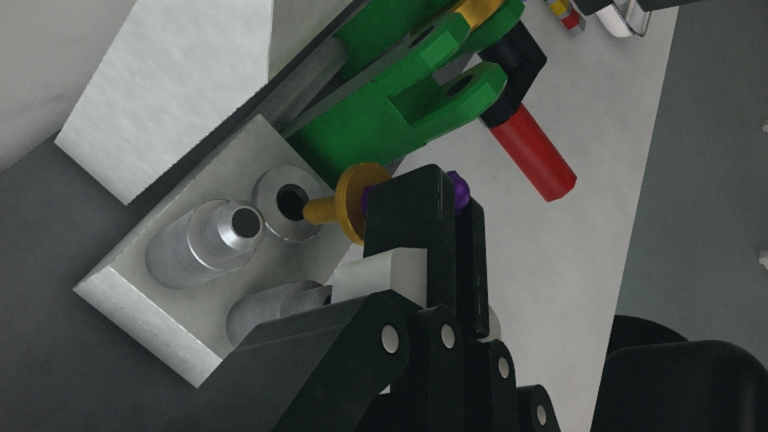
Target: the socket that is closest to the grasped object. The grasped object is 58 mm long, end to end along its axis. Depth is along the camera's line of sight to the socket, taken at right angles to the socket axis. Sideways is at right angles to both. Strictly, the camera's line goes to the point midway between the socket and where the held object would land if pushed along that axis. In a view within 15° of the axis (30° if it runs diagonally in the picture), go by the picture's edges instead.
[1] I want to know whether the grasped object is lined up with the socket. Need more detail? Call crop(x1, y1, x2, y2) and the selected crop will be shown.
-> crop(250, 180, 380, 310)
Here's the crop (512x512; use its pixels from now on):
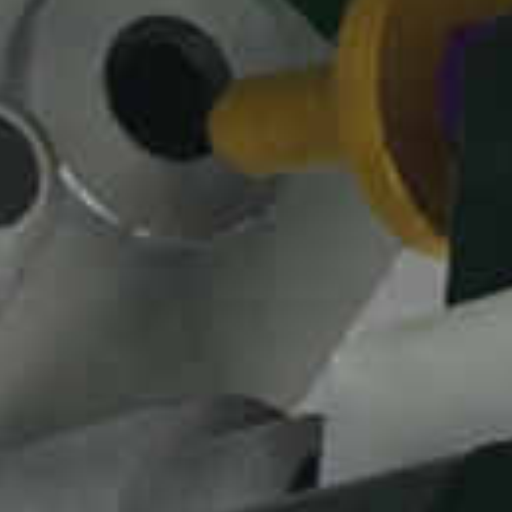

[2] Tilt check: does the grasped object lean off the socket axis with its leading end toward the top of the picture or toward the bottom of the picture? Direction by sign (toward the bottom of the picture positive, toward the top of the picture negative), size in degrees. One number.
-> -12

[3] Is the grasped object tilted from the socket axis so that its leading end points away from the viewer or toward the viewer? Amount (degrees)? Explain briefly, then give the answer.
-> Leading end at (229, 128)
20 mm back along its center line: (410, 104)
If it were straight, that would be at (374, 61)
The difference has a component of 18.0 px away from the viewer
At about 10.5 px/mm, that's 18.0 / 10.5 = 1.7 mm
Its tail end leans asin(1.7 / 20) = 5° that way, so its leading end points toward the viewer
Final answer: 5° toward

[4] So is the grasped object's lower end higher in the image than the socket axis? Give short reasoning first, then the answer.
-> Leading end at (229, 128), socket at (171, 87)
Gap along the axis ≈ 7.4 mm
Pushed straight in, it lands at (181, 150)
Its miss has a component of 60.6 px toward the bottom of the picture
Scale that way ≈ 12.19 px/mm
Offset = 60.6 / 12.19 = 5.0 mm
Final answer: no
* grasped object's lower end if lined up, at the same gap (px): (219, 64)
